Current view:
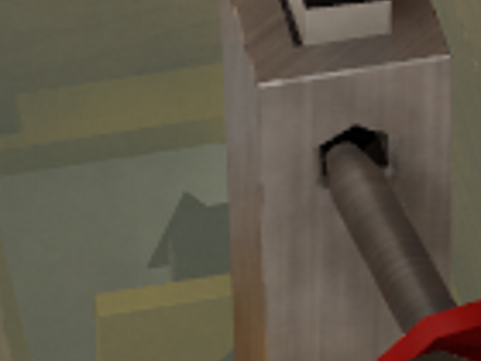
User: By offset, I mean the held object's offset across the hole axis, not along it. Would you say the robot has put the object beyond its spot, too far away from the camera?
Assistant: No
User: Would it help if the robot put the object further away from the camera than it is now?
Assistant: Yes
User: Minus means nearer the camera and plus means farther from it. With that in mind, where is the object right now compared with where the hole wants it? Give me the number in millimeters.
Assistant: -6.1 mm
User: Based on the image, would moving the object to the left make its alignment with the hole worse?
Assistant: Yes
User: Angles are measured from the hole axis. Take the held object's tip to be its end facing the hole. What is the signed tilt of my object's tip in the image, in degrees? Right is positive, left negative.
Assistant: -8°
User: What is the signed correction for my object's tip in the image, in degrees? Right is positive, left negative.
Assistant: 8°
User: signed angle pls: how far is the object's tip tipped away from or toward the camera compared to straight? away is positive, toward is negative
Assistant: -12°
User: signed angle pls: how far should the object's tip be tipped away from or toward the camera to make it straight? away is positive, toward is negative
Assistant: +12°
